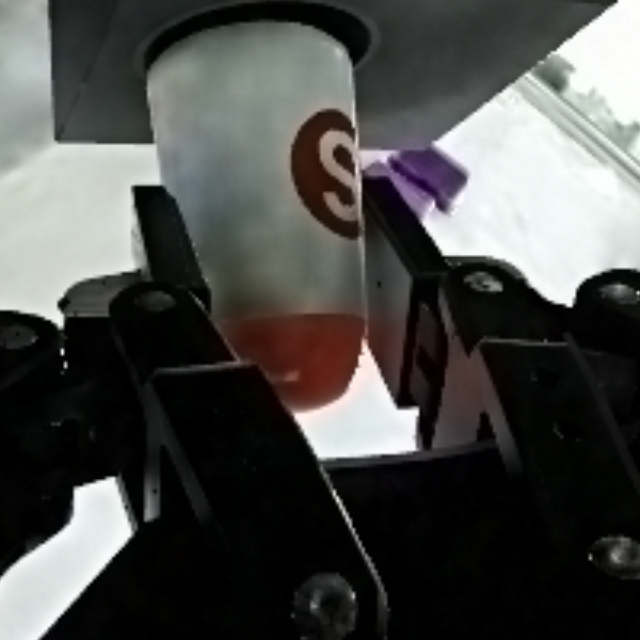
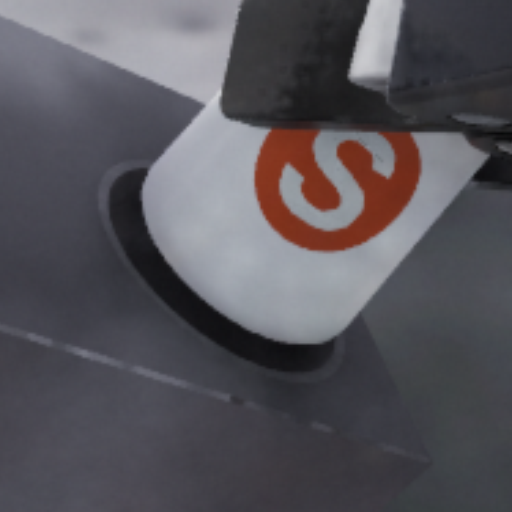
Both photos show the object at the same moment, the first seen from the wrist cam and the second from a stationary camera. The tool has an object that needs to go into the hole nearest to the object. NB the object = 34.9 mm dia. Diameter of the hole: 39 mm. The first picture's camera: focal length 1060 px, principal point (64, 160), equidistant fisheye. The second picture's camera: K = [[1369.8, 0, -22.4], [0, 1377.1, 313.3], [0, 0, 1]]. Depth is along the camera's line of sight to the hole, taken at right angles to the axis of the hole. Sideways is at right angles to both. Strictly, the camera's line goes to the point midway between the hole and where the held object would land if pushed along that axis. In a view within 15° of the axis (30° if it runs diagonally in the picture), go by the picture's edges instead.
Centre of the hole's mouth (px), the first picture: (257, 54)
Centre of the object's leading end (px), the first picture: (247, 59)
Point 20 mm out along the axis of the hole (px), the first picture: (270, 165)
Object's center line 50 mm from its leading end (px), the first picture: (276, 353)
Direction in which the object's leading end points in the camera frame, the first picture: [-0.04, -0.95, 0.32]
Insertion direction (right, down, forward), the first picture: [-0.04, -0.94, 0.33]
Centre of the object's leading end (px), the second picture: (233, 262)
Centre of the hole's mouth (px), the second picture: (223, 265)
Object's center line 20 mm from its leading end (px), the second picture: (323, 158)
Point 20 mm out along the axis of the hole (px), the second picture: (314, 162)
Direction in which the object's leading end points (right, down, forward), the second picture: [-0.50, 0.67, 0.55]
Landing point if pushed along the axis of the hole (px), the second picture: (231, 265)
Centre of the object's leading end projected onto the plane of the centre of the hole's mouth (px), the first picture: (246, 55)
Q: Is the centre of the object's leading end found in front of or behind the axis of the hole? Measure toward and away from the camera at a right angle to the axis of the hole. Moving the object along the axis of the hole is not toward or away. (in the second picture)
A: Behind
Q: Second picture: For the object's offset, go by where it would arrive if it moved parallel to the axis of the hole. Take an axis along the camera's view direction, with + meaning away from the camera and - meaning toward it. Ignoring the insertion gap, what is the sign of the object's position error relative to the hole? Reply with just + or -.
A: +
